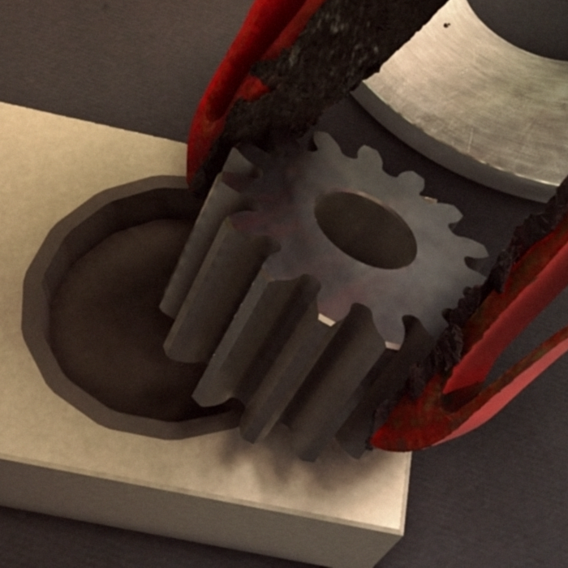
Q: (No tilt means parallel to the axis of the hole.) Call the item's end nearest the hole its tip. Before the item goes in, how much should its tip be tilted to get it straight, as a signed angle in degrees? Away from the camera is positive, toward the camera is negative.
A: +17°
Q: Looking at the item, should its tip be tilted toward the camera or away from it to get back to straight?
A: away
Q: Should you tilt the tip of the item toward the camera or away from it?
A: away
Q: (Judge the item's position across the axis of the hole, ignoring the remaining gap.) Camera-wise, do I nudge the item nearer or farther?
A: farther
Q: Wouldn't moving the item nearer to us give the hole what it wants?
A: No
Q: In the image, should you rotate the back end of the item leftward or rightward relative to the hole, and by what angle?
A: Leftward, 16°
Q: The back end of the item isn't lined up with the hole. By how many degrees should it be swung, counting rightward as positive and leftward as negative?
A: -16°
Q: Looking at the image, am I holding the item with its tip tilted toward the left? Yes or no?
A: Yes
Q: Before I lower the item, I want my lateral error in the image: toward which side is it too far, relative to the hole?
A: The right.
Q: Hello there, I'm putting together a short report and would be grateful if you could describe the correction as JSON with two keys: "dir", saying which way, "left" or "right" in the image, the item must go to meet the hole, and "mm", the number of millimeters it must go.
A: {"dir": "left", "mm": 18.8}
